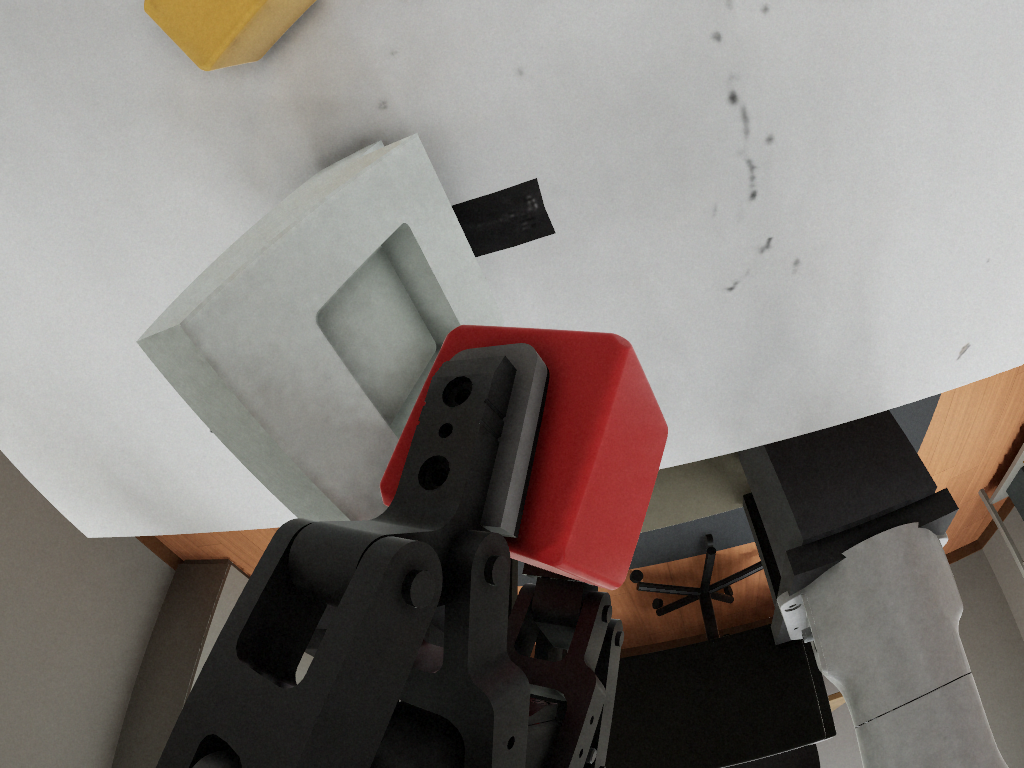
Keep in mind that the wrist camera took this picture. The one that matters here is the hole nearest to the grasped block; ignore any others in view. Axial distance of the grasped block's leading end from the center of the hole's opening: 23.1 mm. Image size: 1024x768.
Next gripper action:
Tilt the grasped block's rear end 9° up in the image and 6° farther from the camera, pivoting on its leading end. Roll it 17° clockwise, as seen from its rear end. Shift the grasped block 33 mm up in the image and 7 mm farther from the camera. Then slide it straight in.

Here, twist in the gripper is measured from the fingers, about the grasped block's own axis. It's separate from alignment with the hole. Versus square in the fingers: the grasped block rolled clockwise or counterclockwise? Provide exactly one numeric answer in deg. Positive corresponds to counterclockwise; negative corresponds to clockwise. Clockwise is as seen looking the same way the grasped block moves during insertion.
2
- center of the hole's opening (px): [405, 332]
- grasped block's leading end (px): [462, 443]
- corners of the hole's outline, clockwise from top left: [406, 219], [470, 343], [409, 453], [312, 317]
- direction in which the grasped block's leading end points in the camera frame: [-0.83, -0.11, 0.55]
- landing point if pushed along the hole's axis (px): [398, 442]
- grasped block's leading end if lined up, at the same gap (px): [468, 323]
